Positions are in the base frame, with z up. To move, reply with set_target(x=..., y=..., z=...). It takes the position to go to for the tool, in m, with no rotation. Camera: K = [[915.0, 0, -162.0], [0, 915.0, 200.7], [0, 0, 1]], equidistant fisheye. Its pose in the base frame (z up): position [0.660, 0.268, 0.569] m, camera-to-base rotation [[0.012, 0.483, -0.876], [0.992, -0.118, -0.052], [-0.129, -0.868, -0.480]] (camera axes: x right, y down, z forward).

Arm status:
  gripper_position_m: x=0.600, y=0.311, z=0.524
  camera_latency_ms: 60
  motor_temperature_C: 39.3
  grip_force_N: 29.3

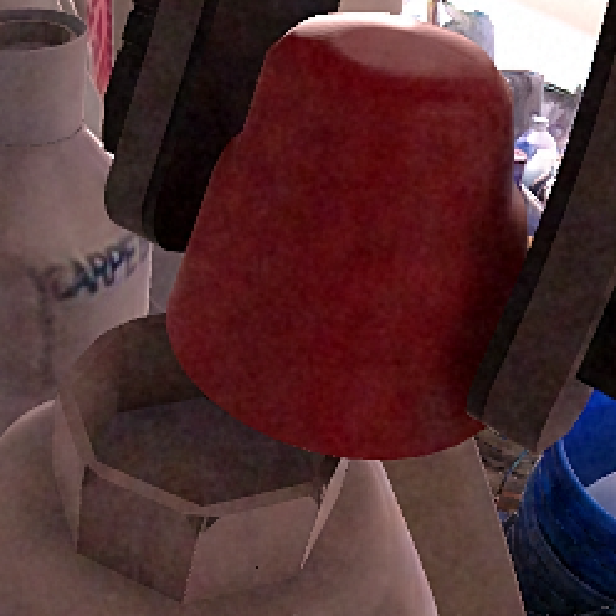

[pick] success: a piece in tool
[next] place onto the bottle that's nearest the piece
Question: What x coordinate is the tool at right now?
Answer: 0.600
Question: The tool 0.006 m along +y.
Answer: set_target(x=0.600, y=0.317, z=0.524)
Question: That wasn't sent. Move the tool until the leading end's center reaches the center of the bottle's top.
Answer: set_target(x=0.603, y=0.297, z=0.521)
